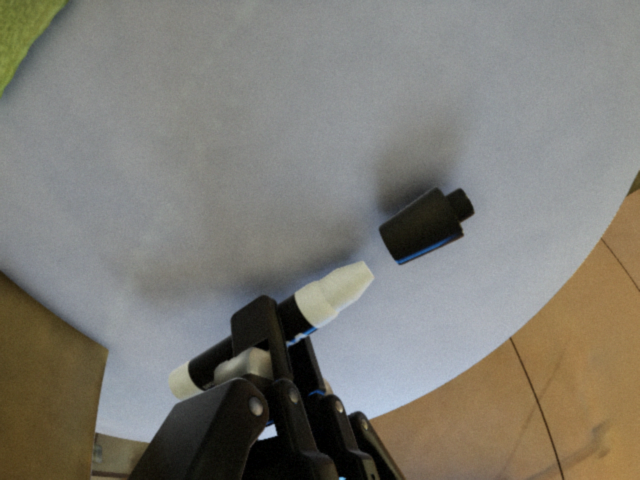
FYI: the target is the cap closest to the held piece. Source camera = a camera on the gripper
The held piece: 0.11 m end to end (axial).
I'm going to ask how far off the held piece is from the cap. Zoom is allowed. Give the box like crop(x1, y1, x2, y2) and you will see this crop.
crop(260, 180, 460, 380)
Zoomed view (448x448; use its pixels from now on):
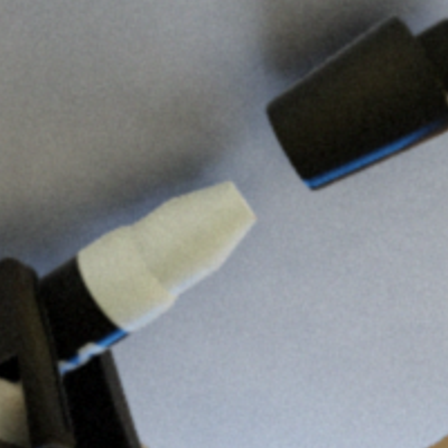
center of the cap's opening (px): (292, 146)
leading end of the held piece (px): (243, 200)
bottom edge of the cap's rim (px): (315, 189)
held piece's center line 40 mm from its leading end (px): (57, 323)
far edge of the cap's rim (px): (298, 143)
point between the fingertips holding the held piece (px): (19, 309)
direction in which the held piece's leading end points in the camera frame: [0.81, -0.57, -0.13]
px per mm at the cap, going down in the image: 6.6
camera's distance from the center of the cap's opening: 9.9 cm
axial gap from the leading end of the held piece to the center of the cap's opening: 13.2 mm
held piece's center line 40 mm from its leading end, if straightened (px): (62, 293)
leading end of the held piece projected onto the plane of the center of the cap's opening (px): (311, 163)

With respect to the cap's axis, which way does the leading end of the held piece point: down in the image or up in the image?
up

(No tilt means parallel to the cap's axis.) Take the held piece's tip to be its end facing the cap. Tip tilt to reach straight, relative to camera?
12° toward the camera.

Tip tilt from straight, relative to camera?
12° away from the camera.

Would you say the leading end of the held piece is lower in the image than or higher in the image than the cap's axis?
lower

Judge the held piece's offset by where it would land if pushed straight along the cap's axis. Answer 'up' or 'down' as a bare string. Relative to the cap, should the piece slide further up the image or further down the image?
up

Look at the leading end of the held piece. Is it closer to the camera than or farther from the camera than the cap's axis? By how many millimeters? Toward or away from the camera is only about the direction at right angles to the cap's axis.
Unclear from this view: somewhere between 7.0 mm farther and 17.0 mm farther. A closer look or another angle would help.
